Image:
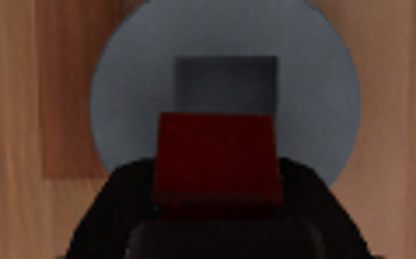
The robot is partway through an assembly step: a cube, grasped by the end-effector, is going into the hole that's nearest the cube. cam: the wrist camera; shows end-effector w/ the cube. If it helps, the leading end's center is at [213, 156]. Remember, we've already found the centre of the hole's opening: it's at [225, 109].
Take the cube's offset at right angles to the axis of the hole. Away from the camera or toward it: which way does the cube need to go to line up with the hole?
toward
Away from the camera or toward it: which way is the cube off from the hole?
away
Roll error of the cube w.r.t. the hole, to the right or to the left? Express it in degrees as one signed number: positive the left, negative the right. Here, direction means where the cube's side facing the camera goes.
-2.0
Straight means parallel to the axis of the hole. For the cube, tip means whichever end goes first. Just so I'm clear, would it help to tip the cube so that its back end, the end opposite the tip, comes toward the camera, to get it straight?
Yes
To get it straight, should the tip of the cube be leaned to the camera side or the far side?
Lean it 18.0° to the far side.
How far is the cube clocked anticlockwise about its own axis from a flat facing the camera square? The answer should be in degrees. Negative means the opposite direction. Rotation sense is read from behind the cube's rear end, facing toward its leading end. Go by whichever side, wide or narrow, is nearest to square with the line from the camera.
-3.0
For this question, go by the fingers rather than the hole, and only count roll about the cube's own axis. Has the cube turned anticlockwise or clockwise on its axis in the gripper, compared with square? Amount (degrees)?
1.7° clockwise
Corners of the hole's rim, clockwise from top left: [173, 56], [278, 56], [276, 161], [173, 162]
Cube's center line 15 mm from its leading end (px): [214, 200]
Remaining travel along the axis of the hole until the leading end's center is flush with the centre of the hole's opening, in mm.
Hard to tell from this far: about 13 to 36 mm. A closer look would settle it.
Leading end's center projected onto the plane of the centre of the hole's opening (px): [211, 116]
